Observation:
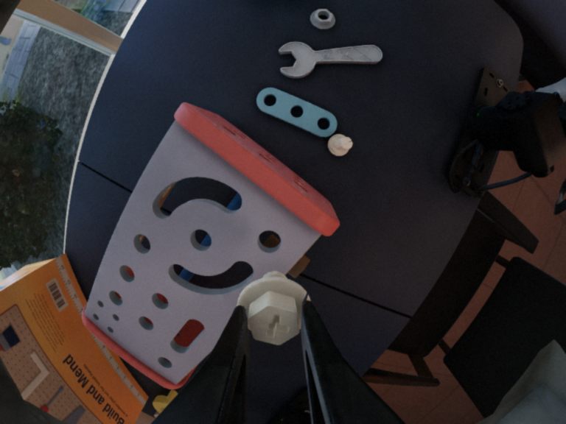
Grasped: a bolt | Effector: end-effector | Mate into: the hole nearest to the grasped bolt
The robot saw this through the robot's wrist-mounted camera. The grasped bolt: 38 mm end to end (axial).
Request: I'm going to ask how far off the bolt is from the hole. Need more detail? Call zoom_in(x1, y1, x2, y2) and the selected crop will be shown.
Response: zoom_in(180, 170, 360, 350)
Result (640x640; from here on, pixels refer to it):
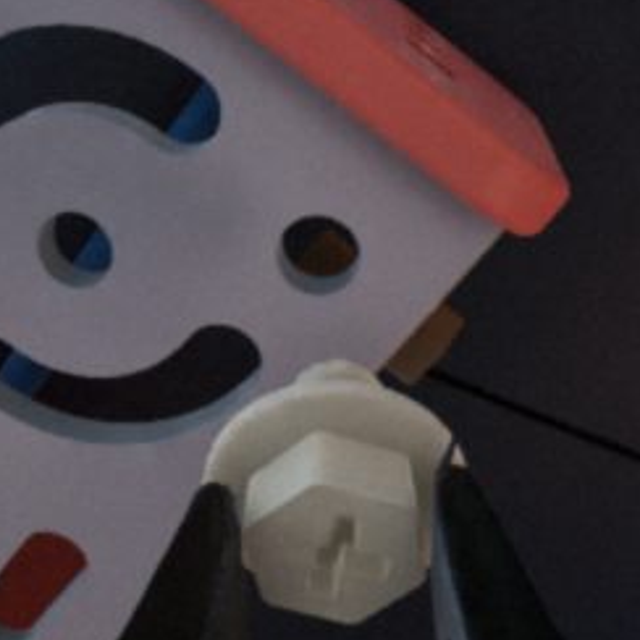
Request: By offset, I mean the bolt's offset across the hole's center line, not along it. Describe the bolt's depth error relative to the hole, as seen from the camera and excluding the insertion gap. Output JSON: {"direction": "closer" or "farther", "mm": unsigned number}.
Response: {"direction": "farther", "mm": 8.4}
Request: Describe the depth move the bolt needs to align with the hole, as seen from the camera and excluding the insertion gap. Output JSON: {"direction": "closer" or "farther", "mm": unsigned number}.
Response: {"direction": "closer", "mm": 8.4}
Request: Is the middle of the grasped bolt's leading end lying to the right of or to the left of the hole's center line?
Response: right
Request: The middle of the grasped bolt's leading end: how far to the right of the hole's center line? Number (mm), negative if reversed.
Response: 7.3
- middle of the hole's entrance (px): [317, 256]
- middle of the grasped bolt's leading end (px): [335, 394]
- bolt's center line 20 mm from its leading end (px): [333, 470]
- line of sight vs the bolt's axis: 30.2°
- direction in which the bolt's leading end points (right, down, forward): [-0.02, -0.25, 0.97]
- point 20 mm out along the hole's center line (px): [306, 297]
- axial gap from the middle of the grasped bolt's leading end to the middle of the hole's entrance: 35.0 mm
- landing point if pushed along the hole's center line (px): [348, 305]
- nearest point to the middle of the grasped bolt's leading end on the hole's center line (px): [296, 335]
